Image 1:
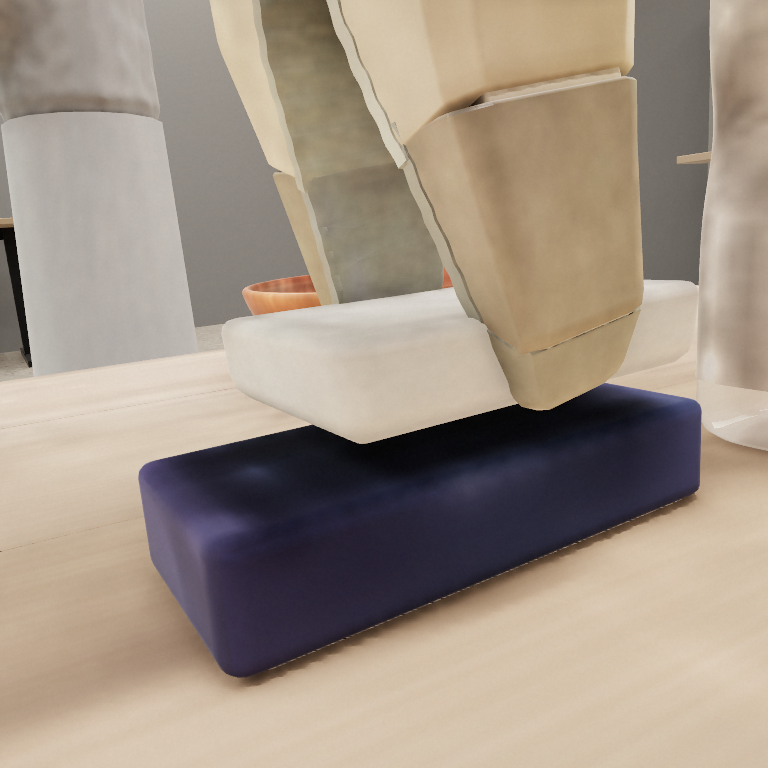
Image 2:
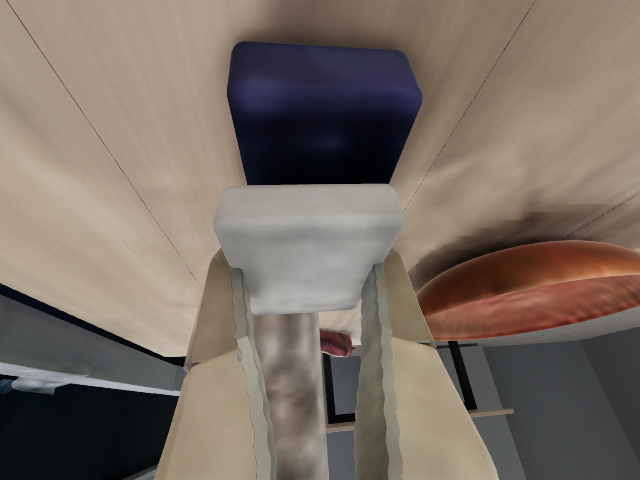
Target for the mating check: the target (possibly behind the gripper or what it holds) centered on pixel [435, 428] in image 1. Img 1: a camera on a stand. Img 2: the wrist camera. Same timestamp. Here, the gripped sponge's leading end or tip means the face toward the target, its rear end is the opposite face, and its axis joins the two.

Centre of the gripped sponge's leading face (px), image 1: [463, 383]
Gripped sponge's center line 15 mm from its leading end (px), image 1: [459, 321]
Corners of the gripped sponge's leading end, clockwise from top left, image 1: [244, 400], [521, 343], [683, 365], [360, 451]
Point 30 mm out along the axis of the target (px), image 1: [427, 307]
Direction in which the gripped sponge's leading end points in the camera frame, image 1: [0.08, 0.97, 0.21]
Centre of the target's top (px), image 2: [317, 218]
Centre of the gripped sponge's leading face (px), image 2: [307, 244]
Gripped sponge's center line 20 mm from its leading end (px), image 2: [310, 282]
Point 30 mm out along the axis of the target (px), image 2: [322, 275]
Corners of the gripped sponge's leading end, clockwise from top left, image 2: [229, 182], [388, 179], [349, 277], [258, 282]
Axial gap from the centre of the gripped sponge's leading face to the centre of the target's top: 11 mm
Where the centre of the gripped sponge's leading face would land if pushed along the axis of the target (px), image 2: [306, 224]
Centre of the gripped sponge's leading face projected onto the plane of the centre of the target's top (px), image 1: [465, 428]

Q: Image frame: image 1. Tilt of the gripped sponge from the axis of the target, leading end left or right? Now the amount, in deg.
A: 0°

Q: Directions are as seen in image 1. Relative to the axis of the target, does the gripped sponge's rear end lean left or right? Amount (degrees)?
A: 0°

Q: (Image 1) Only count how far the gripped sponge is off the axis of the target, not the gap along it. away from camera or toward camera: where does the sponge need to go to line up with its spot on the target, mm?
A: away from camera, 1 mm

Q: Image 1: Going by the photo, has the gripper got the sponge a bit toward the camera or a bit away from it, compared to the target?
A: A bit toward the camera, 1 mm.

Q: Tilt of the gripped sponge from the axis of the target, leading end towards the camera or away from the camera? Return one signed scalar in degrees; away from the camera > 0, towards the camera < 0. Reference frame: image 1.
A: 0
